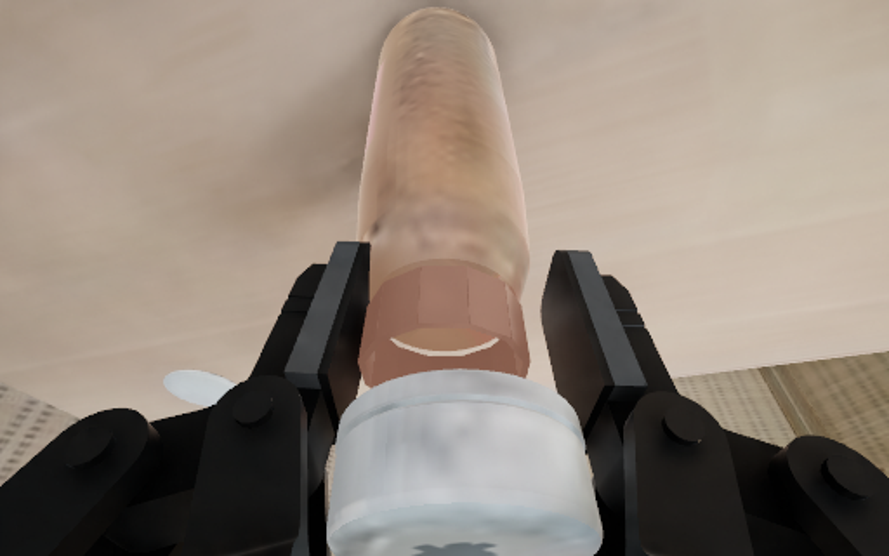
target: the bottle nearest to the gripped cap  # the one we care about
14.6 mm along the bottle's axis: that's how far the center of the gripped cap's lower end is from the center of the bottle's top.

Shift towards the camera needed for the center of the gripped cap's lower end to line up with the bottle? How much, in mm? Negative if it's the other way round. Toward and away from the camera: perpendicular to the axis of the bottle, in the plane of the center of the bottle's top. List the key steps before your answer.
Leading end at (458, 437), bottle at (444, 374)
Gap along the axis ≈ 14.6 mm
Pushed straight on, it lands at (458, 363)
Its miss has a component of 10.2 px closer to the camera
Scale that way ≈ 2.6 px/mm
Offset = 10.2 / 2.6 = 3.9 mm
Answer: -3.9
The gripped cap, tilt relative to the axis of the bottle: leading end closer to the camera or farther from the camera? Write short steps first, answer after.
If it were straight, the gripped cap would be seen about 68° from end-on
It's seen about 64° from end-on
Its back end leans 68 - 64 = 4° closer to the camera, so its leading end points farther from the camera
Answer: farther
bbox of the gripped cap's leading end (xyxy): [339, 367, 579, 484]
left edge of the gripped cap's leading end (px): (341, 437)
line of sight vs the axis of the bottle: 60 deg
